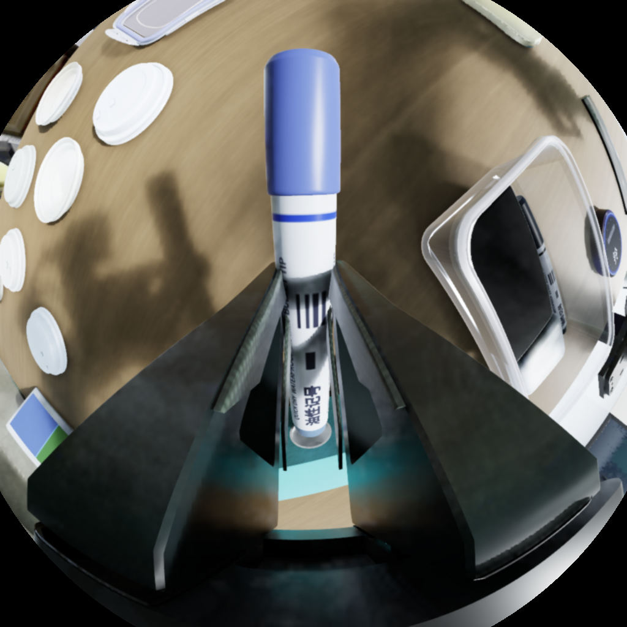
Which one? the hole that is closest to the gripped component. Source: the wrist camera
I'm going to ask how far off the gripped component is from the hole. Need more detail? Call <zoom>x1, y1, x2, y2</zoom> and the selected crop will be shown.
<zoom>240, 320, 370, 450</zoom>
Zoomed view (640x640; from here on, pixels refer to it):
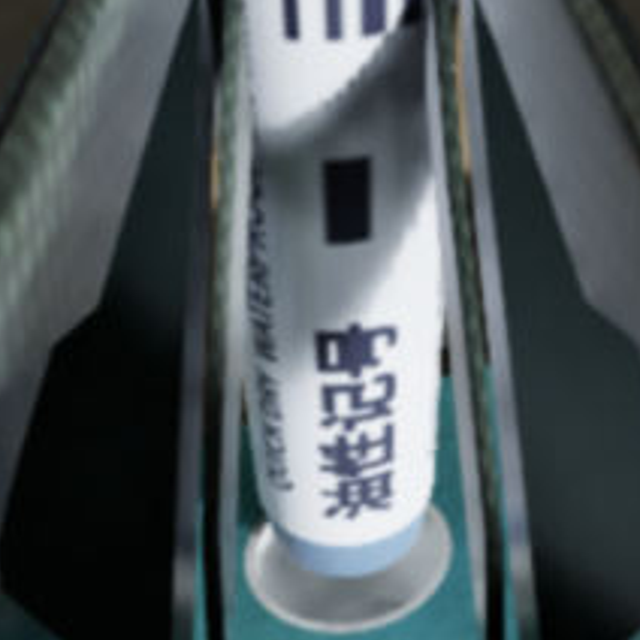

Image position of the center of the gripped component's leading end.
(347, 524)

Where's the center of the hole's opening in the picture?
(347, 552)

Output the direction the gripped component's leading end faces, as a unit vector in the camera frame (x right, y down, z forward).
[0.01, 0.85, 0.52]

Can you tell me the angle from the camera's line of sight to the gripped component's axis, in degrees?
32

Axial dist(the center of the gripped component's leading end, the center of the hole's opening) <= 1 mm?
yes

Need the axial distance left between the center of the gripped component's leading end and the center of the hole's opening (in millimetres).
0.7

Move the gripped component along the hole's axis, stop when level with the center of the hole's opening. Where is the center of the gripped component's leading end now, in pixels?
(347, 527)

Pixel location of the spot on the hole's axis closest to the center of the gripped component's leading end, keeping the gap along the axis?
(346, 548)

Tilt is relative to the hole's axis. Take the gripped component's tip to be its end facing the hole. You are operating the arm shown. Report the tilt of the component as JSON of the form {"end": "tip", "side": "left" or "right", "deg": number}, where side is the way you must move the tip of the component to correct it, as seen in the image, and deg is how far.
{"end": "tip", "side": "right", "deg": 5}

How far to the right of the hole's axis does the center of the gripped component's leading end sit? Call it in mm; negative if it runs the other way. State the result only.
0.5

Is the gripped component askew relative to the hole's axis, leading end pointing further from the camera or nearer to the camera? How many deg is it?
2 deg further

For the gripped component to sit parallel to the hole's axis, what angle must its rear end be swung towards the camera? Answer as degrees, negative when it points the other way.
-2

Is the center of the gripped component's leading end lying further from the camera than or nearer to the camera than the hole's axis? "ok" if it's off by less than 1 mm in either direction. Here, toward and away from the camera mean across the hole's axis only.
further

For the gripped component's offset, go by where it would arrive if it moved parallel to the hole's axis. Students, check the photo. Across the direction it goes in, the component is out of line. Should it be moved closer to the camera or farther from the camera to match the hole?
Closer
